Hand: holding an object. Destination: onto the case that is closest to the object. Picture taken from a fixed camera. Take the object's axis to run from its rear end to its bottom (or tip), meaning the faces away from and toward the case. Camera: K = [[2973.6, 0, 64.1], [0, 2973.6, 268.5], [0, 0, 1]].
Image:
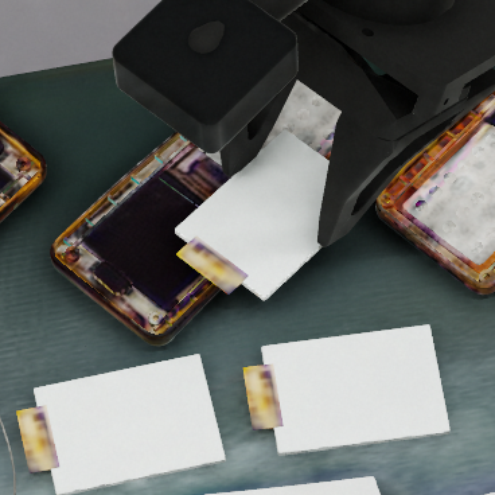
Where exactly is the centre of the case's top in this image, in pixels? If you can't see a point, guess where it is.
(220, 184)

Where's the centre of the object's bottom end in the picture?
(274, 215)

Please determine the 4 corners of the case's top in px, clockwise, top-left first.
(39, 250), (282, 31), (399, 119), (155, 347)

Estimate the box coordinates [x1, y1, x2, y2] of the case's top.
[39, 31, 399, 347]

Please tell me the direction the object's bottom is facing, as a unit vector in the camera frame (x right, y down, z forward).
[0.01, 0.55, 0.84]

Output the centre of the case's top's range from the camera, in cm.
104.4 cm

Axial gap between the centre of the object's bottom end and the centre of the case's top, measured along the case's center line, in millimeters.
6.7 mm

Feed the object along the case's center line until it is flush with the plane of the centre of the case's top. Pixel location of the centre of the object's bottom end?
(274, 225)

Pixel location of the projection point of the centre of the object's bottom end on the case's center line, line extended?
(220, 174)

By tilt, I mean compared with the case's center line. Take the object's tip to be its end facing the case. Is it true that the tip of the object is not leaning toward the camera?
No

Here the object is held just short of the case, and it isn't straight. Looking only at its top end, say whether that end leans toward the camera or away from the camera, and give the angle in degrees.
Away from the camera, 3°

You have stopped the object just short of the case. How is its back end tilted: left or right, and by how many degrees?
Right, 4°

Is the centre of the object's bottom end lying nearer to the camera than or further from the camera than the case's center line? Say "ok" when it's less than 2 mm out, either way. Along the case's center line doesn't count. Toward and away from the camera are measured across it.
Nearer

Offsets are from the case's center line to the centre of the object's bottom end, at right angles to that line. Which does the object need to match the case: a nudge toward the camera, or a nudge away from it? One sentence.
It needs a nudge away from the camera.
